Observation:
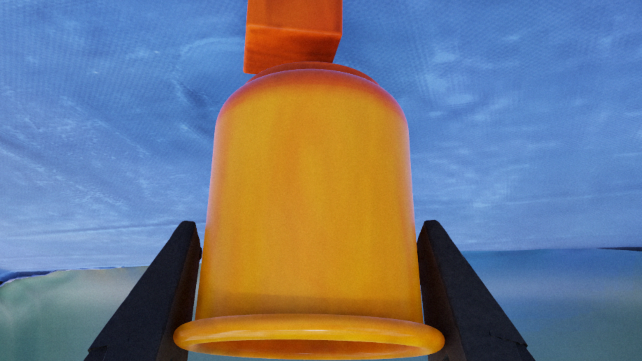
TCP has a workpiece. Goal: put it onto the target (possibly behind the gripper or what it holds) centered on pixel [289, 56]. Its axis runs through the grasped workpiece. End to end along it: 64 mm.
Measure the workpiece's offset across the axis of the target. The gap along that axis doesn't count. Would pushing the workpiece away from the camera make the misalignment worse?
No

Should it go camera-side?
No.

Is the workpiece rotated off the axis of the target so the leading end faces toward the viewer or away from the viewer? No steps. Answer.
away

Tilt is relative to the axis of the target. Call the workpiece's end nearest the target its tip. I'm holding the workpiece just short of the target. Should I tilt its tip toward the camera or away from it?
Toward the camera.

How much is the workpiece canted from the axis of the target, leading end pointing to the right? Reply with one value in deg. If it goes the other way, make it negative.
-0.5

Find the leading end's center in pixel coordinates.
(312, 101)

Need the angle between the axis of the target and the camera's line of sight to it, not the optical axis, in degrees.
58.0°

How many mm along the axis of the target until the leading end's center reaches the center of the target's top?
16 mm

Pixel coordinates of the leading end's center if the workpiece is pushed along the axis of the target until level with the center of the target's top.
(313, 47)

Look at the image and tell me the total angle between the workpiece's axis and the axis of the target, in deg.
1.8°
